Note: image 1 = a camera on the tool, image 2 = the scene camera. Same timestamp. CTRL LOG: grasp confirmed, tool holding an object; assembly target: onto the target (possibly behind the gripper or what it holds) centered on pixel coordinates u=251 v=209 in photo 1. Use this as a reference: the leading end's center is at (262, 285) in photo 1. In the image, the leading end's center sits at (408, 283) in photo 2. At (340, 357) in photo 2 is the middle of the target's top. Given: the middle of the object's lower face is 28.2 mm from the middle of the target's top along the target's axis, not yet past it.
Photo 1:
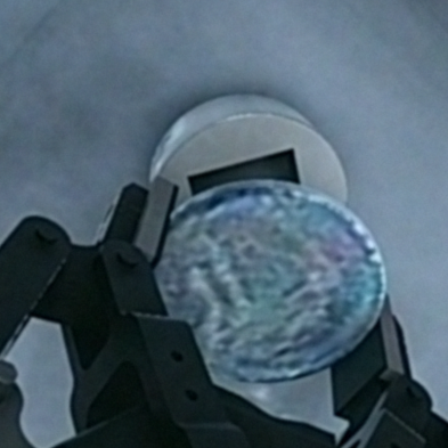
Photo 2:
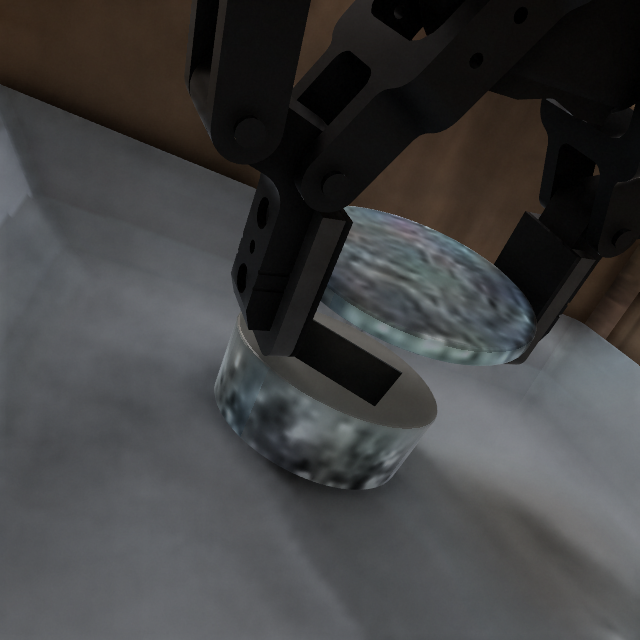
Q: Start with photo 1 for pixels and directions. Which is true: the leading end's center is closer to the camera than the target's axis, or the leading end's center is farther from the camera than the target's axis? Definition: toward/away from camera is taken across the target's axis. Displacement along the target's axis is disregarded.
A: Farther
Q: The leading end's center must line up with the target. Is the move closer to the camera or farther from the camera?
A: Closer
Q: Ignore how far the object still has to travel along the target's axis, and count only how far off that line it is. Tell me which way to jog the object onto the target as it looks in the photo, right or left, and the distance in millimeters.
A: Right, 5.2 millimeters
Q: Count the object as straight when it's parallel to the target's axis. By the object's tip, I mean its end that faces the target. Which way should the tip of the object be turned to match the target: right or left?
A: Left
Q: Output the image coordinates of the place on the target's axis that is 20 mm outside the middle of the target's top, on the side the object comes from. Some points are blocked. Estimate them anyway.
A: (266, 243)
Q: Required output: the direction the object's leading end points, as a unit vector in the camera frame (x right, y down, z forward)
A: [0.01, -0.31, 0.95]
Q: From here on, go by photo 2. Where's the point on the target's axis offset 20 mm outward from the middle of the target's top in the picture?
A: (373, 295)
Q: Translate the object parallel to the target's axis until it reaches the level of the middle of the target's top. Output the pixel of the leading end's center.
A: (358, 375)
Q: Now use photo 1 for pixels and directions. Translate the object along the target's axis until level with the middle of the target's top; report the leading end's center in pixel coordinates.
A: (242, 233)
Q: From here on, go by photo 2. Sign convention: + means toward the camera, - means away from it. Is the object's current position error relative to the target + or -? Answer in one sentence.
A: The error is +.
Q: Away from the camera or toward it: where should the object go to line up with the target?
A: Away from it
